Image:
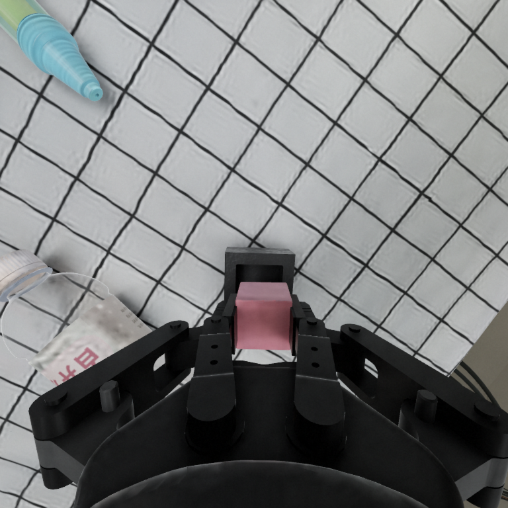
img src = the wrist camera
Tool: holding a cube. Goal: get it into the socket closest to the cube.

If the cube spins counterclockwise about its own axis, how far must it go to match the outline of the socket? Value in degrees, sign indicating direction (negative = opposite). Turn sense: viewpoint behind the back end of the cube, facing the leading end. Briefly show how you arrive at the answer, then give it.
Across its leading end, its midline runs from (240, 302) to (286, 303)
Matched to the socket, that would run from (240, 301) to (286, 304)
So it's rolled about 2° counterclockwise
=> -2

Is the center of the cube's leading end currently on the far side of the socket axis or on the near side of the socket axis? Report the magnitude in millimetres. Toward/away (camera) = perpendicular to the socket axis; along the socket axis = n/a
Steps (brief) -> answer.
Leading end at (263, 302), socket at (258, 287)
Gap along the axis ≈ 12.3 mm
Pushed straight in, it lands at (261, 296)
Its miss has a component of 10.1 px to the far side
Scale that way ≈ 1.24 px/mm
Offset = 10.1 / 1.24 = 8.1 mm
=> 8.1 mm to the far side

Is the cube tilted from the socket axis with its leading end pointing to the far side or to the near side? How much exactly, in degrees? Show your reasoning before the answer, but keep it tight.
Leading end at (263, 302)
30 mm back along its center line: (263, 323)
If it were straight, that would be at (268, 322)
The difference has a component of 0.5 px to the far side
At about 1.56 px/mm, that's 0.5 / 1.56 = 0.3 mm
Its back end leans asin(0.3 / 30) = 1° that way, so its leading end points to the near side
=> 1 degree to the near side

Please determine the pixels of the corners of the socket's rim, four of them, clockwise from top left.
(235, 264), (283, 265), (280, 308), (234, 308)

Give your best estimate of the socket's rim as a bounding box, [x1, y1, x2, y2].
[234, 264, 283, 308]

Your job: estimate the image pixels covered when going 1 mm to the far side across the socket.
1.3

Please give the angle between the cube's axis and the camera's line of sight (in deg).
24

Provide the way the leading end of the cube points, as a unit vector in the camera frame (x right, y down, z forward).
[0.03, -0.21, 0.98]
